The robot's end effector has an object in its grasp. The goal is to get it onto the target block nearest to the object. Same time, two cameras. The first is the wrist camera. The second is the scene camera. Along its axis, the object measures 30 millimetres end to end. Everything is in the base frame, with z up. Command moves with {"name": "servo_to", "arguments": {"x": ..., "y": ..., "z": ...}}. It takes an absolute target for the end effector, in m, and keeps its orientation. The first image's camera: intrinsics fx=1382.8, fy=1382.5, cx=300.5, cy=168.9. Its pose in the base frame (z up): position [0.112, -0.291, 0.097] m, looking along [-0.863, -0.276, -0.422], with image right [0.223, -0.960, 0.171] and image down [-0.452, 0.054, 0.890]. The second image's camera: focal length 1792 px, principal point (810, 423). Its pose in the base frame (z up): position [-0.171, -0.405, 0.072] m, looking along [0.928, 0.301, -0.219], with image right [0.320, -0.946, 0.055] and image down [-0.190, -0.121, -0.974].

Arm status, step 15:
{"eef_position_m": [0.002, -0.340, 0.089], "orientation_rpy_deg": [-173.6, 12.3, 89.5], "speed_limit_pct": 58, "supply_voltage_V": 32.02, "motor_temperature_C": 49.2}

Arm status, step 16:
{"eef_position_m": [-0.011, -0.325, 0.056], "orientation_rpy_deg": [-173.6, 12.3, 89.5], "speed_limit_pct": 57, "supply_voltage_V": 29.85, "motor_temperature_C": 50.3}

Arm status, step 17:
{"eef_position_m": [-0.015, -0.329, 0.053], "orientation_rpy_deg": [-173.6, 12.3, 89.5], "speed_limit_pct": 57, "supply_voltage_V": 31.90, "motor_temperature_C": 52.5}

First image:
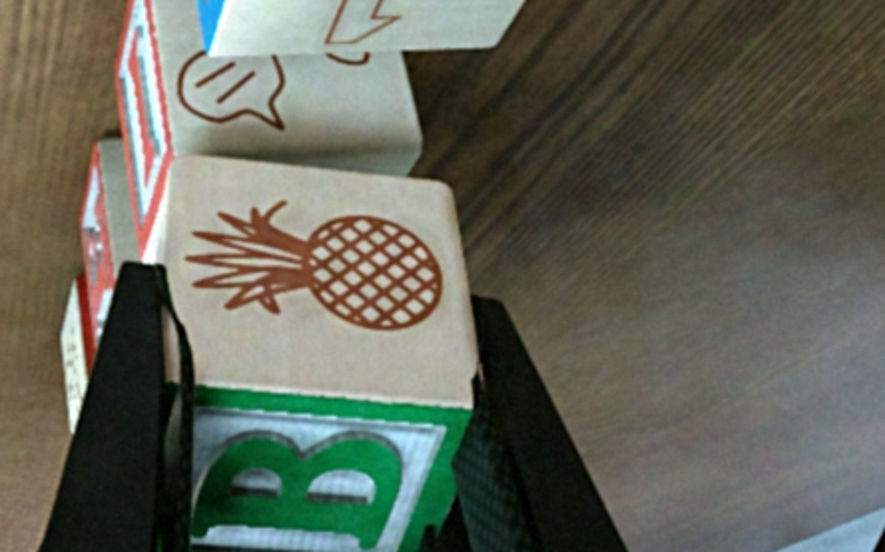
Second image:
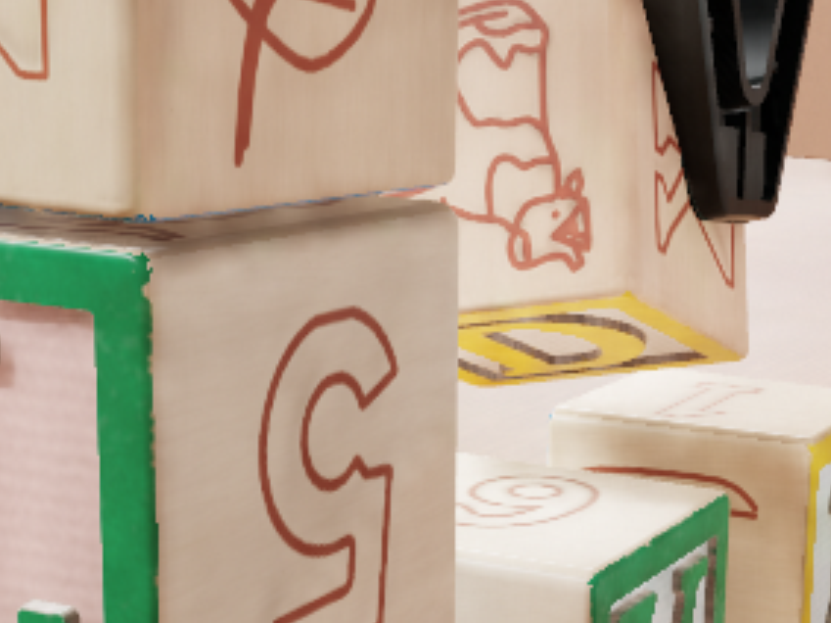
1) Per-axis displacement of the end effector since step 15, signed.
[-0.017, 0.011, -0.036]
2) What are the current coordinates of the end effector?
[-0.015, -0.329, 0.053]
